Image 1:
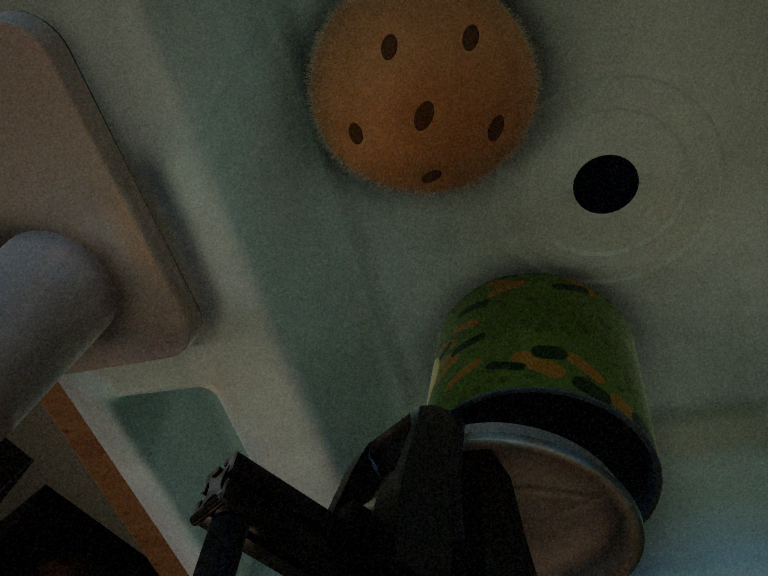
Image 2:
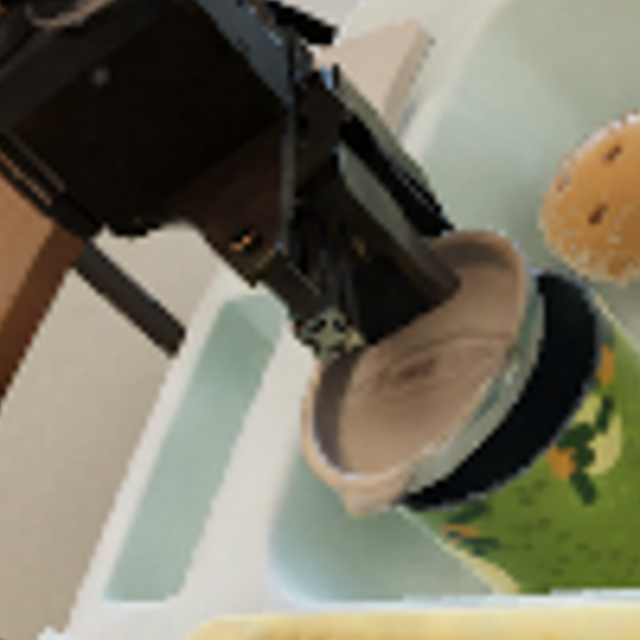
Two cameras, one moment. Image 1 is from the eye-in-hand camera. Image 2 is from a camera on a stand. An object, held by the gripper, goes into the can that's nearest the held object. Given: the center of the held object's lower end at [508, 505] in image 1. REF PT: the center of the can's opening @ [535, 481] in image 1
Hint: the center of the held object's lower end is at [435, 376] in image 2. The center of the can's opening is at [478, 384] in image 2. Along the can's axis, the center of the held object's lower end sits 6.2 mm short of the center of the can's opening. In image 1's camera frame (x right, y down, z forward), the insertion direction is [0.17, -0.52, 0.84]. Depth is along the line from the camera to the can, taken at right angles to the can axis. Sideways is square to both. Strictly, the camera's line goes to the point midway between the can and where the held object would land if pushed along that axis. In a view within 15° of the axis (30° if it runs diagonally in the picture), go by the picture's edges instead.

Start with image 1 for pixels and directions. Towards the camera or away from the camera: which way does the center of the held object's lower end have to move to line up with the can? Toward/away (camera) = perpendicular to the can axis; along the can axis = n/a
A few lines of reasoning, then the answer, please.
Image 1: leading end at [508, 505], can at [535, 481]
Image 2: leading end at [435, 376], can at [478, 384]
Let g be the gap along the axis, d the offset away from image 1's camera, and s the offset to the right in image 1
s ≈ -6.8 mm
In image 1 it looks 6.2 mm out along the axis: 0.72 g + 0.69 d + 0.02 s = 6.2
In image 2 it looks 7.9 mm out along the axis: 0.8 g - 0.28 d - 0.53 s = 7.9
Solving: g = 6.3 mm, d = 2.6 mm
Answer: Towards
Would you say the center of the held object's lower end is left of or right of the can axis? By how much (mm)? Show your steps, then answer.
Leading end at [508, 505], can at [535, 481]
Gap along the axis ≈ 6.2 mm
Pushed straight in, it lands at [509, 487]
Its miss has a component of 26.1 px left
Scale that way ≈ 3.85 px/mm
Offset = 26.1 / 3.85 = 6.8 mm
Answer: Left, 6.8 mm
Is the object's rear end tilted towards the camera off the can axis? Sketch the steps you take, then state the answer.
If it were straight, the object would be seen about 48° from end-on
It's seen about 51° from end-on
Its rear end leans 51 - 48 = 3° away from the camera, so its leading end points towards the camera
Answer: No
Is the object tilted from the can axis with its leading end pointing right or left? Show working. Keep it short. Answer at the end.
Leading end at [508, 505]
10 mm back along its center line: [505, 537]
If it were straight, that would be at [507, 536]
The difference has a component of 2.0 px left
At about 4.11 px/mm, that's 2.0 / 4.11 = 0.5 mm
Its rear end leans asin(0.5 / 10) = 3° that way, so its leading end points right
Answer: Right
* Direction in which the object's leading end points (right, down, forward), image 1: [0.21, -0.55, 0.81]
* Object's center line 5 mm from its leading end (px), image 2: [420, 363]
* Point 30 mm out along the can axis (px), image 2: [396, 300]
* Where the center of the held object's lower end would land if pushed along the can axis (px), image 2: [451, 392]
